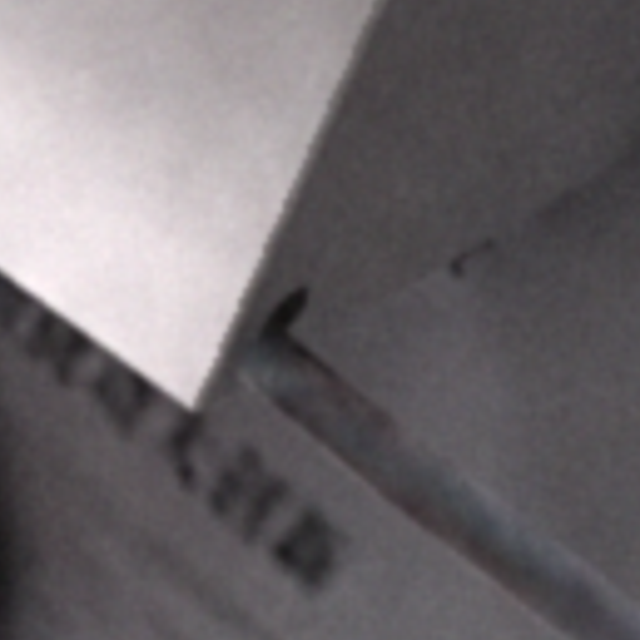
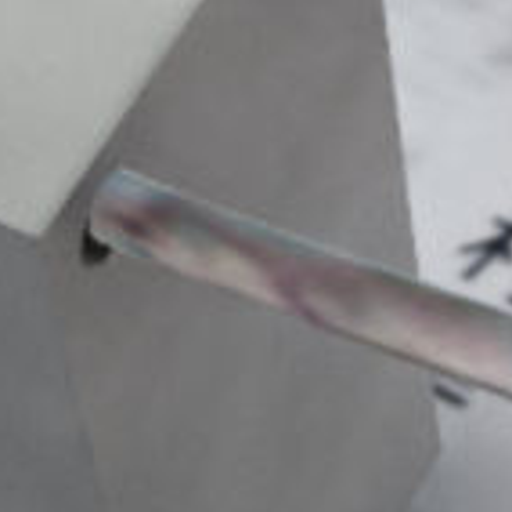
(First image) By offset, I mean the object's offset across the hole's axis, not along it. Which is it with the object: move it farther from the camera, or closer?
Move it farther from the camera, 2.7 mm.
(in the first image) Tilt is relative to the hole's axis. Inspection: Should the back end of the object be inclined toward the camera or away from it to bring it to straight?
The back end should be inclined 3° away from the camera.
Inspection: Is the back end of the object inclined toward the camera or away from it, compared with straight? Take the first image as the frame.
The back end is inclined 3° toward the camera.
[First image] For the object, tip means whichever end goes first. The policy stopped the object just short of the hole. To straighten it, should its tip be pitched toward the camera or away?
Its tip should be pitched toward the camera.
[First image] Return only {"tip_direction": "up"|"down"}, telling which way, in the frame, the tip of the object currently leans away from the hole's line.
{"tip_direction": "up"}
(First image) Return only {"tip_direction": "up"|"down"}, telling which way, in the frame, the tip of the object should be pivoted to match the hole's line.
{"tip_direction": "down"}
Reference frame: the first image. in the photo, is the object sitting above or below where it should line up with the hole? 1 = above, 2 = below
2
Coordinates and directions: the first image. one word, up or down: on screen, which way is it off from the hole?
down
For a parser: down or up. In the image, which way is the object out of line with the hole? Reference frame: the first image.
down
